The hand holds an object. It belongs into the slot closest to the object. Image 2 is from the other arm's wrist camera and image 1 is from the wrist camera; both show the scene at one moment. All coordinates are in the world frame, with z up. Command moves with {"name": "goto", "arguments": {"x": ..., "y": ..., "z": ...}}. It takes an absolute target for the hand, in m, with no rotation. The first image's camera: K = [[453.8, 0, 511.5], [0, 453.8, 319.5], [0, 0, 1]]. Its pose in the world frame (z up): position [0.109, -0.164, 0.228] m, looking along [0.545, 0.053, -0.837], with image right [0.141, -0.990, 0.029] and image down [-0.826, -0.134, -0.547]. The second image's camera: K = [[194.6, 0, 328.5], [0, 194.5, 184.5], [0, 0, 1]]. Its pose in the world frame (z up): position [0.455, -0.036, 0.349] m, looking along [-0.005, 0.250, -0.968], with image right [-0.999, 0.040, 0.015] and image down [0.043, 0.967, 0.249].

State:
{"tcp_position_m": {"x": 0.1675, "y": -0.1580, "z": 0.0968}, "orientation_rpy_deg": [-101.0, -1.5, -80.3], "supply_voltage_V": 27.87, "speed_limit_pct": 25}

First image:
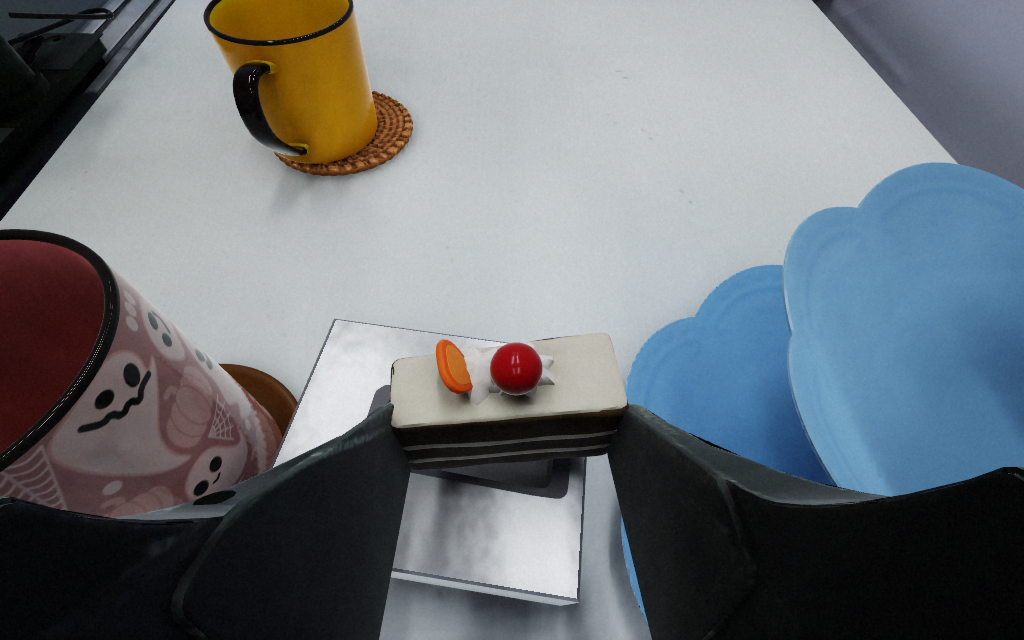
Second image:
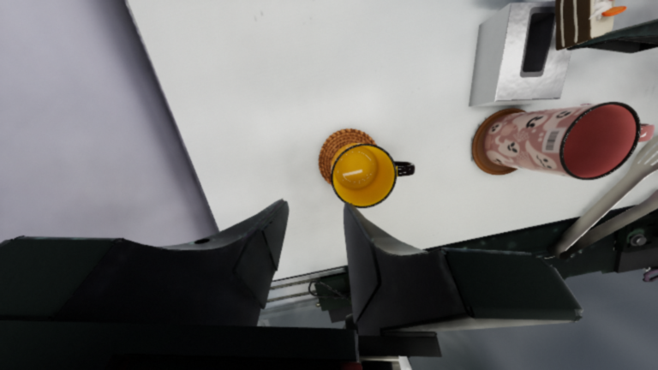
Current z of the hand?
0.0968

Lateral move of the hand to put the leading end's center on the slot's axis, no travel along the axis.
{"name": "goto", "arguments": {"x": 0.1706, "y": -0.1426, "z": 0.0968}}

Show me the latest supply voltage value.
27.87 V

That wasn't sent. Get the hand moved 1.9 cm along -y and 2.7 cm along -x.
{"name": "goto", "arguments": {"x": 0.1405, "y": -0.1770, "z": 0.0968}}
